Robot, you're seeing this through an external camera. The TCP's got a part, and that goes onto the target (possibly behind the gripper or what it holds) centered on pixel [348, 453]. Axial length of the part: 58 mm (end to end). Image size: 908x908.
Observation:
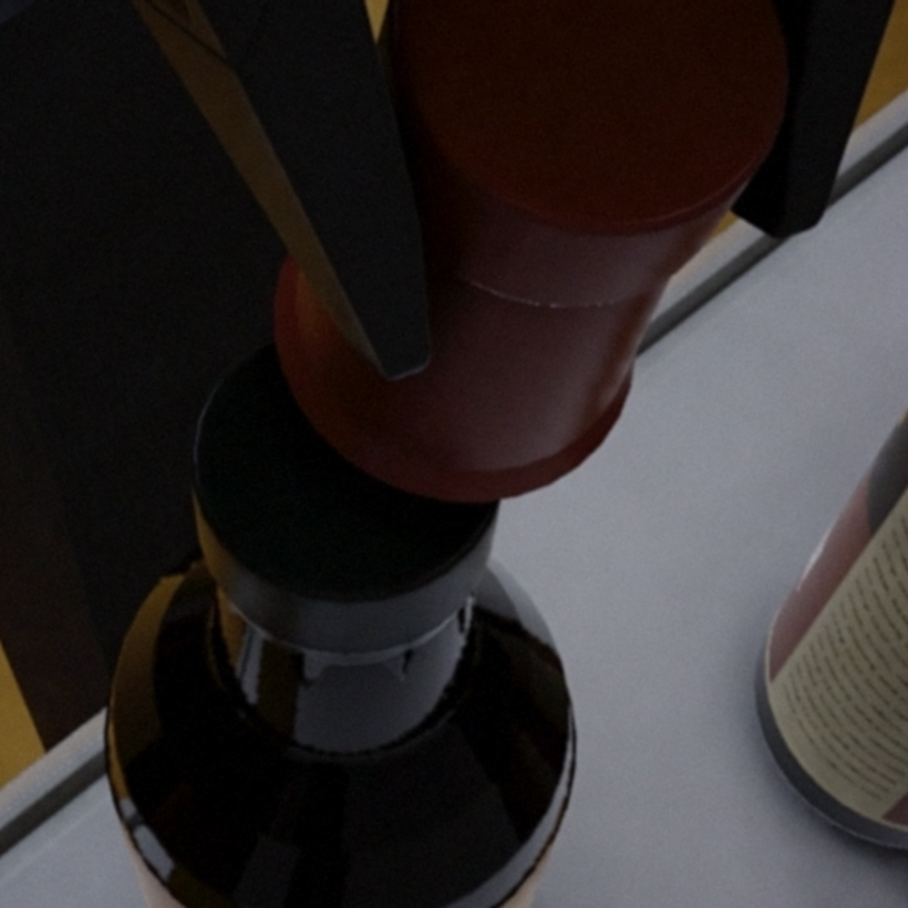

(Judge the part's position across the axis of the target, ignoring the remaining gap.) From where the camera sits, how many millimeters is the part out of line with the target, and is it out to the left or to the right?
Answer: 10 mm, to the right
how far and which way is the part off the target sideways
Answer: 10 mm right
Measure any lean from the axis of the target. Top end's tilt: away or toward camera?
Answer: toward
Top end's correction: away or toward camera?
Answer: away
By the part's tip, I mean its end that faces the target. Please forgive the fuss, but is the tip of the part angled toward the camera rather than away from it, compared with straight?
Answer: No
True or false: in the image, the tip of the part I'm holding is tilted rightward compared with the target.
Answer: False
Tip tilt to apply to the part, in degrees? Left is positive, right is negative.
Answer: -8°
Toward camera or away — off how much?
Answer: 12 mm away from the camera.
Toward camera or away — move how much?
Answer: 12 mm toward the camera.
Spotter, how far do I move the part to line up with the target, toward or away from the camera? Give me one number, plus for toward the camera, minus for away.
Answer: +12 mm
